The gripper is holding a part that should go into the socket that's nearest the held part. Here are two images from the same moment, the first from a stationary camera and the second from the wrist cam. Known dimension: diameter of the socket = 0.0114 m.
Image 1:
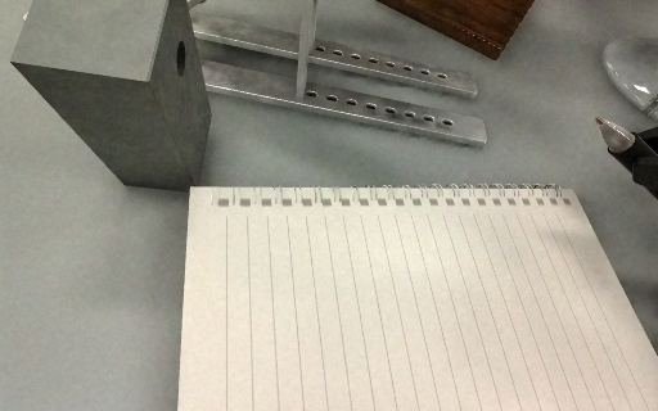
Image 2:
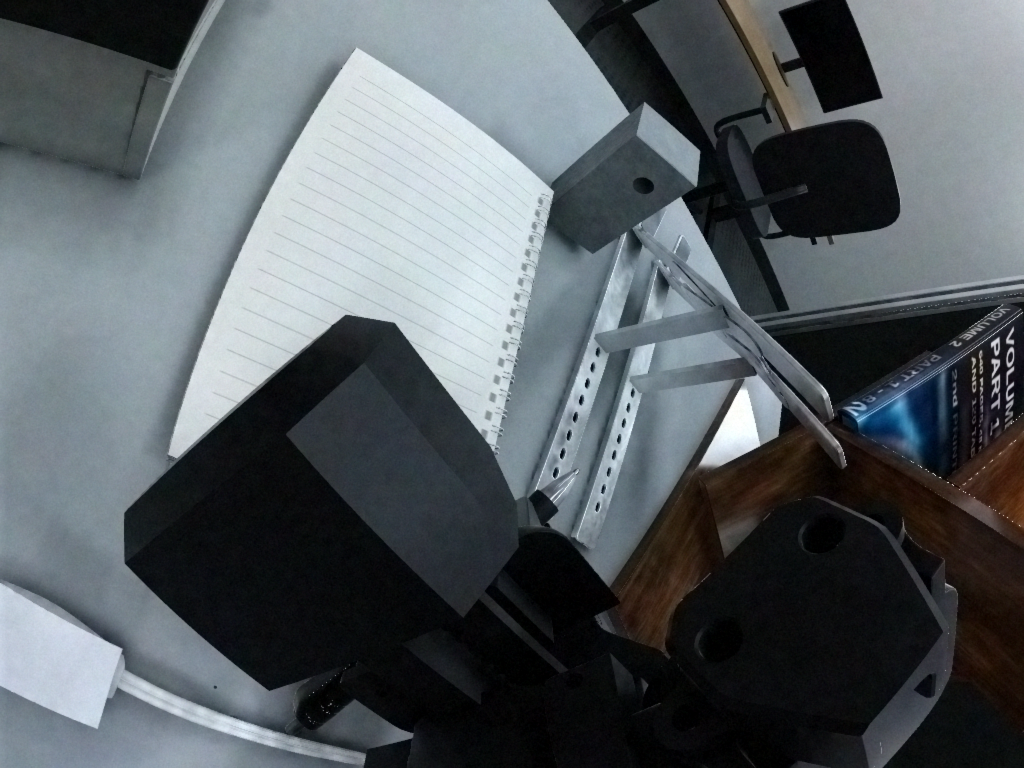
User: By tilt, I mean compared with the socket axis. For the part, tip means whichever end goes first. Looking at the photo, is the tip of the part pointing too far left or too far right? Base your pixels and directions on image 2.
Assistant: It's pointing too far right.
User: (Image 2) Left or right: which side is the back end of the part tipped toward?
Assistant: Left
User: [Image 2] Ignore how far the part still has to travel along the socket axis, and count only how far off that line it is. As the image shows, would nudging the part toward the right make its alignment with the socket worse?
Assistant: Yes
